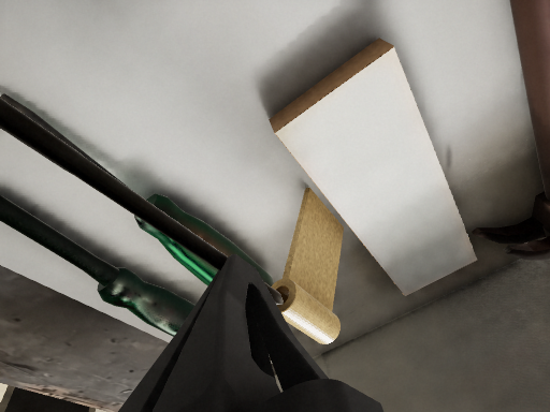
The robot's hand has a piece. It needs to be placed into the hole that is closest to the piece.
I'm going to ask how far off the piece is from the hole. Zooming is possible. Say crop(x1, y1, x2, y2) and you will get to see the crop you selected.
crop(230, 250, 340, 360)
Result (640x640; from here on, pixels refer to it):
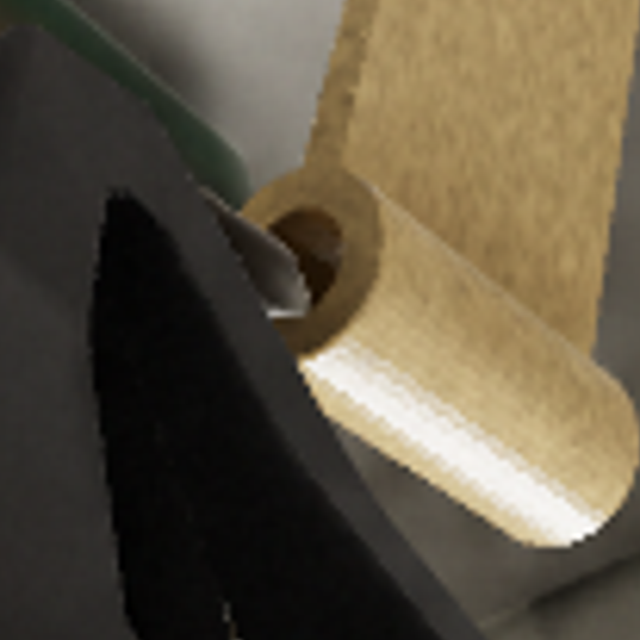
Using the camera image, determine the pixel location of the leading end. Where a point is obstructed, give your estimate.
(301, 305)
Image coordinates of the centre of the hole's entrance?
(294, 261)
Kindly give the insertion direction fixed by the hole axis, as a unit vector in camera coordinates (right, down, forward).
[0.57, 0.57, 0.59]
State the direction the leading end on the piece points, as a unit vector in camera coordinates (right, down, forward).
[0.64, 0.58, 0.51]
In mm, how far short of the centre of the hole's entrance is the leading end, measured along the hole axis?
1.4 mm
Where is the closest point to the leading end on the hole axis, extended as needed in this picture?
(284, 254)
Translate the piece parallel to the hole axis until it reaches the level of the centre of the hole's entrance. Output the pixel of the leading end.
(311, 312)
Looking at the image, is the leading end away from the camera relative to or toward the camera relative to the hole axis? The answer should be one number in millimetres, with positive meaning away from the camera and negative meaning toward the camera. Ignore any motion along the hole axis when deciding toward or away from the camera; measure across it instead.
-4.6
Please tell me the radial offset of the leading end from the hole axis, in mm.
5.2 mm
